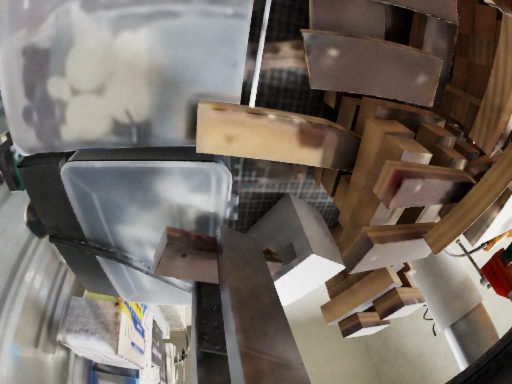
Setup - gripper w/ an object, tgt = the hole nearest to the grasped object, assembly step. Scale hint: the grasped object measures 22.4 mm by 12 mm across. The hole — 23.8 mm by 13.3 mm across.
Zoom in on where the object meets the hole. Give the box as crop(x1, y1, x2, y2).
crop(120, 140, 340, 360)
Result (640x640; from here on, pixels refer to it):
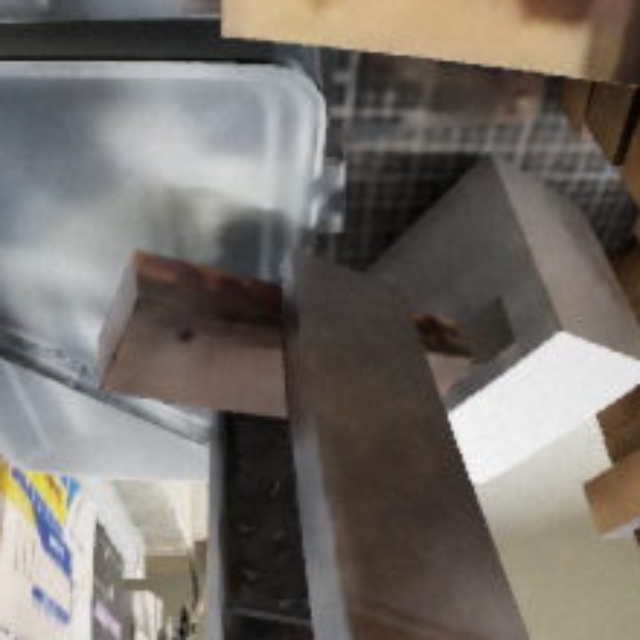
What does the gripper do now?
Swing the object's rear end 7.7° toward the top of the picture, pivoting on its leading end. Twist it 11.0° clockwise, as seen from its rear end. Shift the object 8.6 mm toward the top of the picture and 6.7 mm to the far side. Then push it straight in.
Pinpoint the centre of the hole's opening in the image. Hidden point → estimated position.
(471, 346)
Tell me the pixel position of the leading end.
(433, 374)
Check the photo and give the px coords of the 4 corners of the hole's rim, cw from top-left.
(432, 349), (499, 295), (515, 341), (443, 395)
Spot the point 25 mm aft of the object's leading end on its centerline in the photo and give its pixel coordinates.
(332, 361)
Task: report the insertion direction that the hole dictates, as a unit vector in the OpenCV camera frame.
[0.77, 0.42, 0.49]
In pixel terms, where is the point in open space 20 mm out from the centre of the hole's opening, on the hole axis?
(405, 323)
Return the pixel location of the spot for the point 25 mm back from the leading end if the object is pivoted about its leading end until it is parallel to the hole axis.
(336, 344)
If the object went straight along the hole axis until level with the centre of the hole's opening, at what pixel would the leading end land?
(478, 387)
